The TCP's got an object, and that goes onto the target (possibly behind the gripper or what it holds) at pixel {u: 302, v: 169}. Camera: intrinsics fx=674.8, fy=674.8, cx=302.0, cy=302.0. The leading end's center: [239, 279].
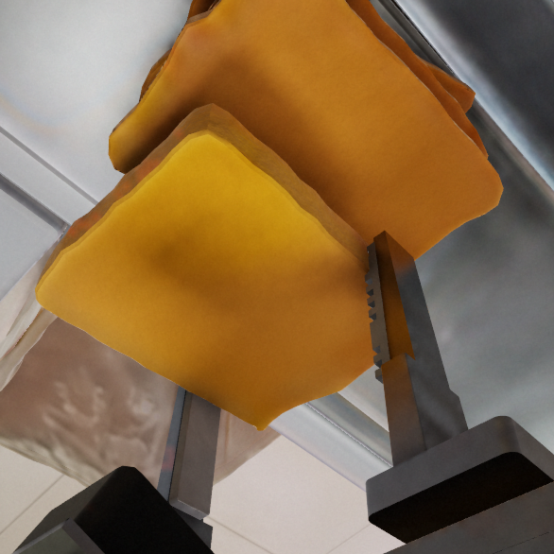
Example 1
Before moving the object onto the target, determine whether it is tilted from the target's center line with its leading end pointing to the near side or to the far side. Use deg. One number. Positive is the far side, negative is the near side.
-11
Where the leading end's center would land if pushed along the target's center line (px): [241, 250]
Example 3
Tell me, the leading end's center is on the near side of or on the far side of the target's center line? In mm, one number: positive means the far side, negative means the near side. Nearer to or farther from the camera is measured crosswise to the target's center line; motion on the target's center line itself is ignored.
24.3
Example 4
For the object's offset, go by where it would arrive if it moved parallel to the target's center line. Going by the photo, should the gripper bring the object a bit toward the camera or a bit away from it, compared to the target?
A bit toward the camera, 24.3 mm.
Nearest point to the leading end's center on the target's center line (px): [305, 192]
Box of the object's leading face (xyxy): [33, 89, 433, 405]
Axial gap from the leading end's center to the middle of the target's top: 16.1 mm
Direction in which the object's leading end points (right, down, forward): [-0.01, -0.68, 0.73]
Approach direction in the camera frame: [-0.05, -0.53, 0.85]
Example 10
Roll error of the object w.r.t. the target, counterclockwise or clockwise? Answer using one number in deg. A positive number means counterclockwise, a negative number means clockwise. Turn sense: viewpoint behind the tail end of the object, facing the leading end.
0
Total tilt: 11°
